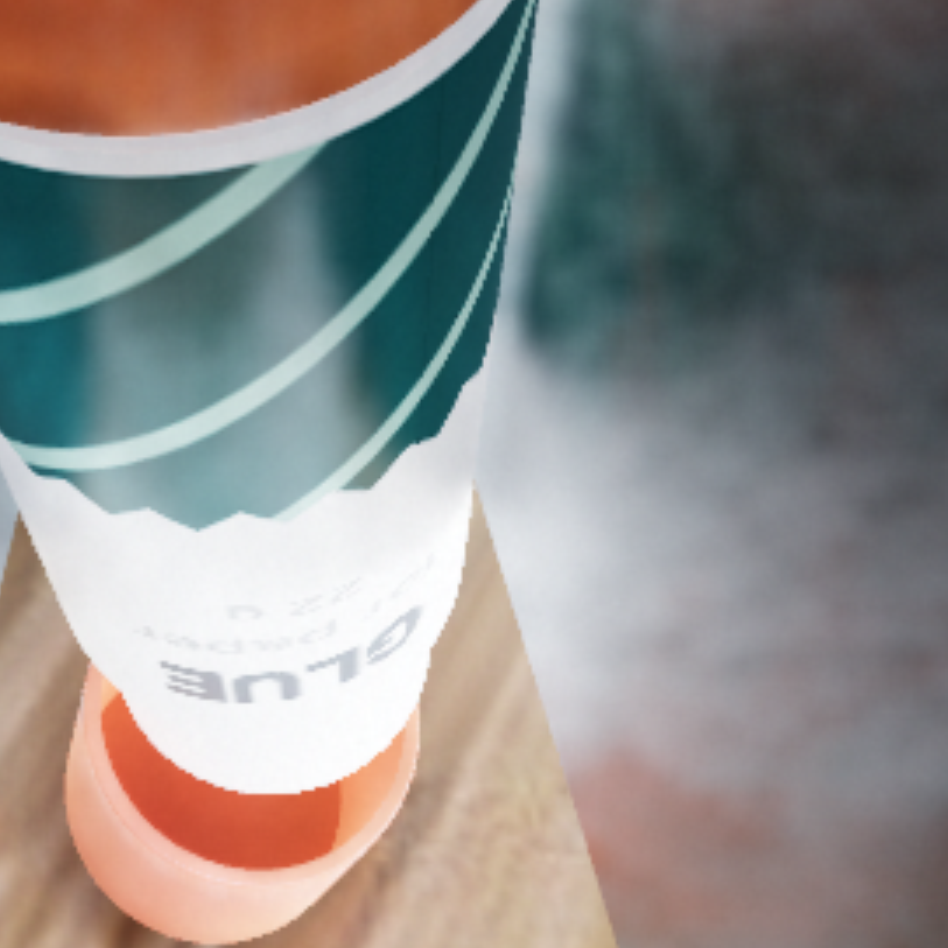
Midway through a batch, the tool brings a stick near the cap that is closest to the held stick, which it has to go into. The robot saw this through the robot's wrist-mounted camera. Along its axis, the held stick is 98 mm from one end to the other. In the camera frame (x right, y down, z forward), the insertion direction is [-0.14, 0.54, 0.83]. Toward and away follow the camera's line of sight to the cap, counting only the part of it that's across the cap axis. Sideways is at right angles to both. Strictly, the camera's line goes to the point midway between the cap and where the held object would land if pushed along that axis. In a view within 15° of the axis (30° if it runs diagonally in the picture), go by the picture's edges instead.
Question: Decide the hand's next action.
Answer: Swing the stick's rear end 10.9° right and 6.3° to the far side, pivoting on its lower end. Shift the stick 1.6 mm right and 2.2 mm to the near side. Then guide it straight in.
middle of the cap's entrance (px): [254, 708]
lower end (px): [270, 631]
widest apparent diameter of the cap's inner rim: 315 px
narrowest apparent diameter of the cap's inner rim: 294 px
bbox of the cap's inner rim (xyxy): [99, 561, 404, 871]
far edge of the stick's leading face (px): [337, 498]
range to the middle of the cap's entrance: 13.6 cm
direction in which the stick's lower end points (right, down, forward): [0.08, 0.54, 0.84]
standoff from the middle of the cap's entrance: 10.0 mm
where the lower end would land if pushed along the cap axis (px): [248, 674]
